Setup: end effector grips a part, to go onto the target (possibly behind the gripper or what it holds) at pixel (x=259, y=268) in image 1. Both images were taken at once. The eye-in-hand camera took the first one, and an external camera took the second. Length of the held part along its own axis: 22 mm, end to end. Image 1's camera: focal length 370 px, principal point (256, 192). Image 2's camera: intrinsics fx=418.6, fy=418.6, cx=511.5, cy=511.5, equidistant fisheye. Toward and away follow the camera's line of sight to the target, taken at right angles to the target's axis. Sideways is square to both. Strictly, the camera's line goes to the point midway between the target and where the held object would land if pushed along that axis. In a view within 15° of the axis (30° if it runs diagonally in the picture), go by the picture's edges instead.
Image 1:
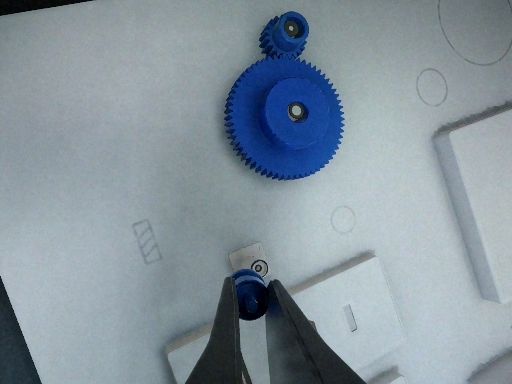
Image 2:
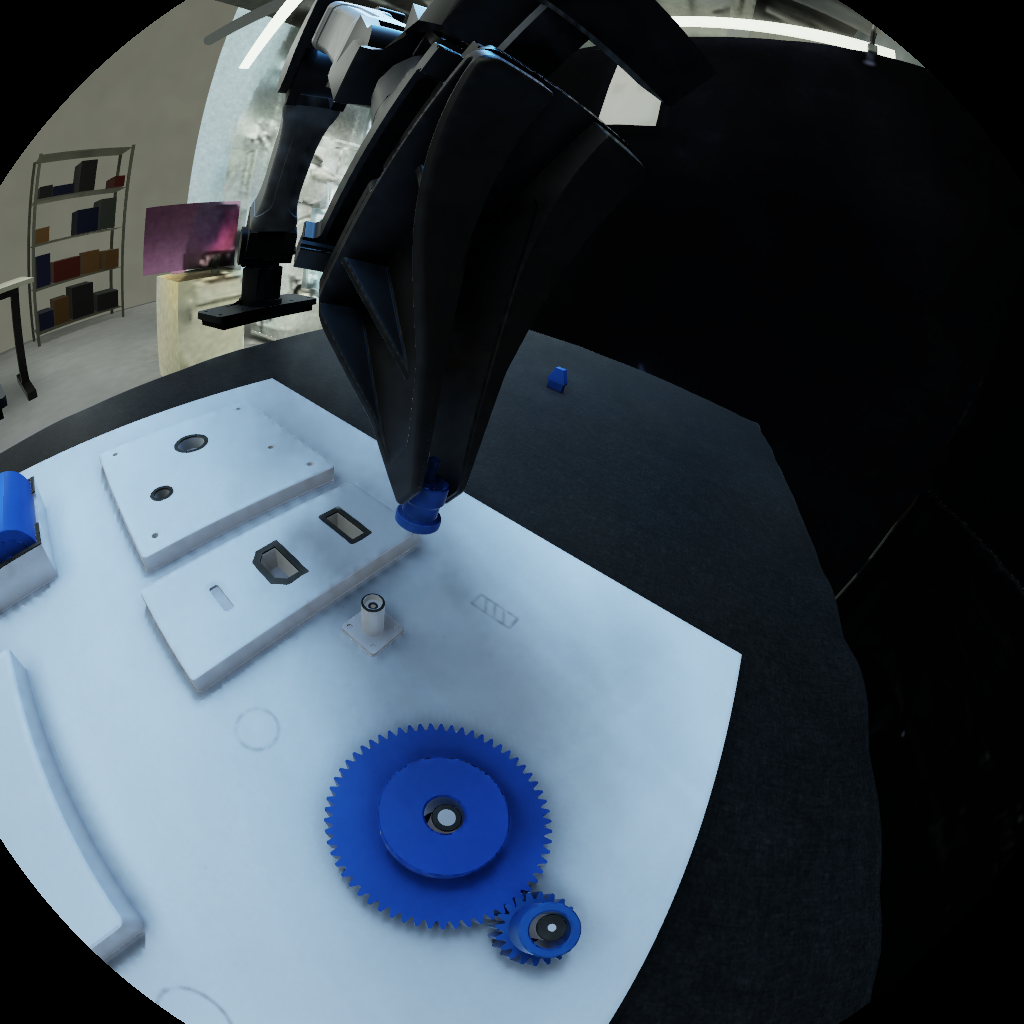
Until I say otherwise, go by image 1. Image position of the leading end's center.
(245, 288)
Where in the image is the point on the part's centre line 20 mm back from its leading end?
(251, 305)
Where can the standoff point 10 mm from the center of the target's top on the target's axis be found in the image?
(267, 272)
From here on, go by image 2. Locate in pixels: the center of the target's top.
(373, 601)
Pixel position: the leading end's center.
(416, 521)
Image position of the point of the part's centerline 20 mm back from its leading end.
(432, 465)
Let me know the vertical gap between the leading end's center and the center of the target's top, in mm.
29.9 mm
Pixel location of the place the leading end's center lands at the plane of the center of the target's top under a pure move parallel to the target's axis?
(408, 585)
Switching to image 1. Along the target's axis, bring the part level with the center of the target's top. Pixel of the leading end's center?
(227, 274)
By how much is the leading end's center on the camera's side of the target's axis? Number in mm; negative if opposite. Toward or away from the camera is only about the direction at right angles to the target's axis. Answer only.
12.0
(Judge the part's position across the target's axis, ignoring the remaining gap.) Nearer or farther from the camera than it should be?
nearer
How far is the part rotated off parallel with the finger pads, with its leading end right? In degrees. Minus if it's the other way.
0
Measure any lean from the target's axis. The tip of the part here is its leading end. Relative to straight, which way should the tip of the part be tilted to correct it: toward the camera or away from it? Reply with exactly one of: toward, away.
toward
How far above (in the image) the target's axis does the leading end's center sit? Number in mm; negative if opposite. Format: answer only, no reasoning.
-9.6
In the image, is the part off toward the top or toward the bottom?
Bottom
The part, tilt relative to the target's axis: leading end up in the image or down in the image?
up
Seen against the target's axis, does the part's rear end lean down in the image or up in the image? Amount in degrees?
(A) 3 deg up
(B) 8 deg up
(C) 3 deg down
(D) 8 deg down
D
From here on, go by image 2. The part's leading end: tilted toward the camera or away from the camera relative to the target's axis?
toward
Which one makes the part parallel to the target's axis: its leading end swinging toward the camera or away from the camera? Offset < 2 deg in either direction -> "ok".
away
